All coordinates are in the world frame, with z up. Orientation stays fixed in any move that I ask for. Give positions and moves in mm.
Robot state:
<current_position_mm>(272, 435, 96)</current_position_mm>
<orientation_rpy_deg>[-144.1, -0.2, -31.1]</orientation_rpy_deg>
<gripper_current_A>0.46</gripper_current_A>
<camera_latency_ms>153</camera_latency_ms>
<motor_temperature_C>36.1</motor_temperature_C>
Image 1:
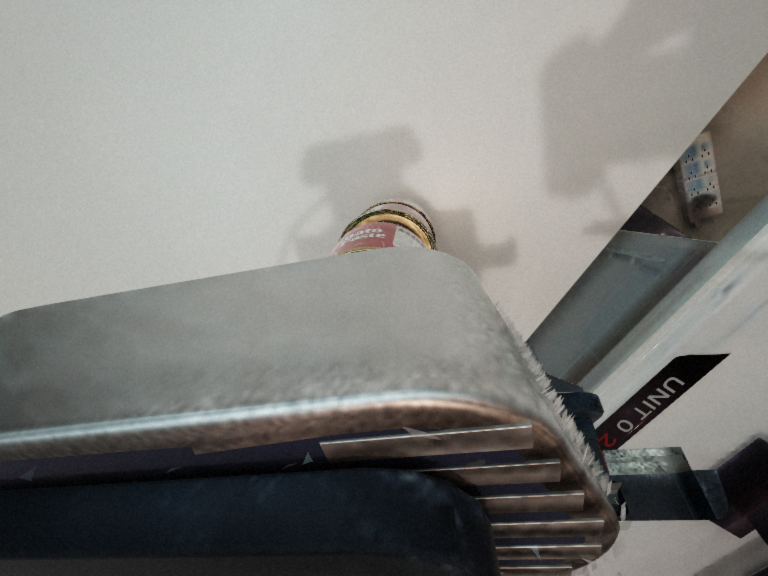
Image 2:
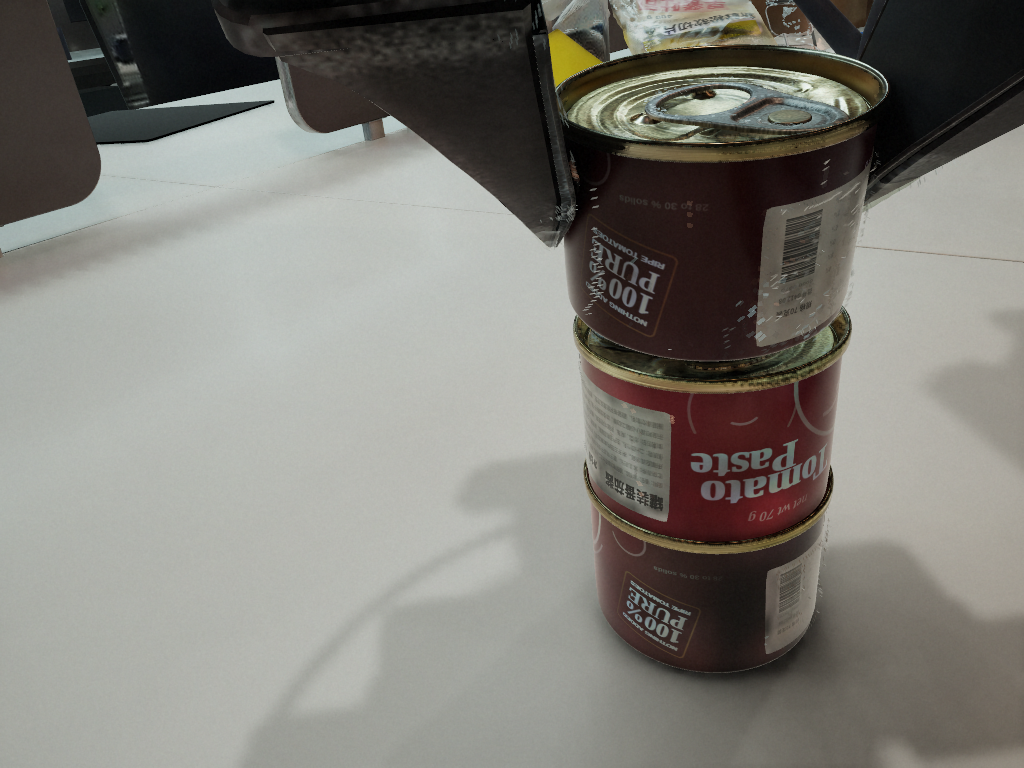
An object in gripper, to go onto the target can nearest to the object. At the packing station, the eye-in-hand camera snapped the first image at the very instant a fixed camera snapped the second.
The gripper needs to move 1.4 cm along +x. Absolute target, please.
(286, 435, 96)
